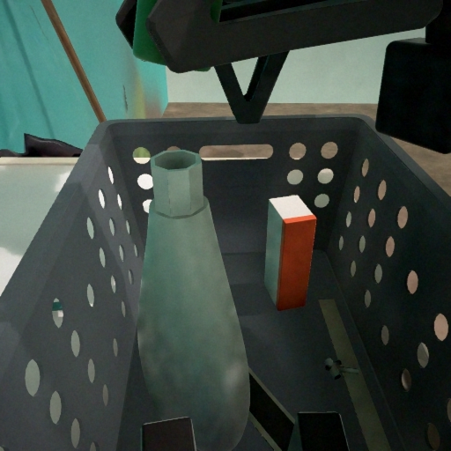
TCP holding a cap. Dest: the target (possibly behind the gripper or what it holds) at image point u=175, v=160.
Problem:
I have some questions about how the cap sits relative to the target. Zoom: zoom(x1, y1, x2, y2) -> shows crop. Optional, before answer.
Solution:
zoom(100, 20, 290, 210)
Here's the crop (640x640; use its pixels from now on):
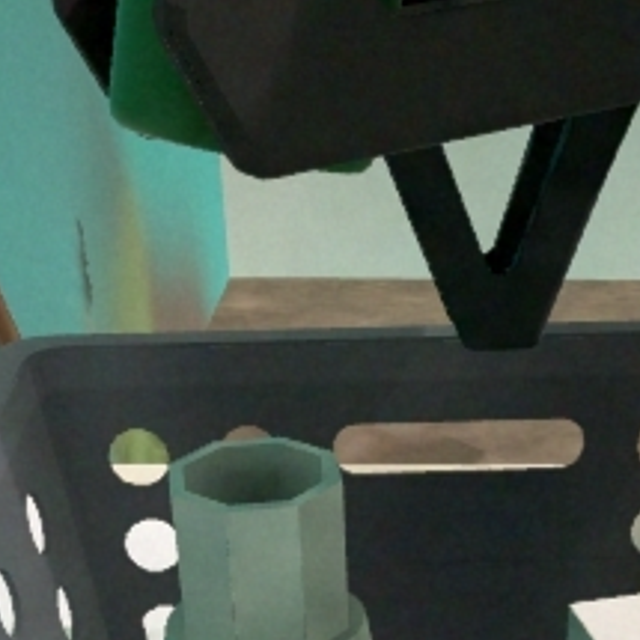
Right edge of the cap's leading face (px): [370, 176]
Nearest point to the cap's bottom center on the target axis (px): [228, 144]
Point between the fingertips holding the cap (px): [140, 87]
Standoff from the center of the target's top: 31 mm
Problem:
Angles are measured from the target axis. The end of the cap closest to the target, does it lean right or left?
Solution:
It leans left.
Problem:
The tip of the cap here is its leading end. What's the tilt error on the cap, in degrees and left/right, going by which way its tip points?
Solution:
13° left
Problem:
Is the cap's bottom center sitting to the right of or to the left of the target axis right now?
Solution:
Right
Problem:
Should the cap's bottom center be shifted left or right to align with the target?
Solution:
Left
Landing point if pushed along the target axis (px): [265, 482]
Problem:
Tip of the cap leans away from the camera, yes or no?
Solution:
No
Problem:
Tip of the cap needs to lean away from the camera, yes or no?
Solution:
Yes
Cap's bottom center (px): [241, 151]
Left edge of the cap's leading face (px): [107, 125]
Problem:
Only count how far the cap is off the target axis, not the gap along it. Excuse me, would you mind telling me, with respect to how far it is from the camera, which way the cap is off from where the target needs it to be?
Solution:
Too near the camera
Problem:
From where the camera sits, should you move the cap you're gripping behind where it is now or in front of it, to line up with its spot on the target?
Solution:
Behind
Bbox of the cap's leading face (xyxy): [107, 124, 370, 178]
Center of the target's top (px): [254, 472]
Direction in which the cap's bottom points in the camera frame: [-0.19, 0.91, 0.38]
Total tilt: 16°
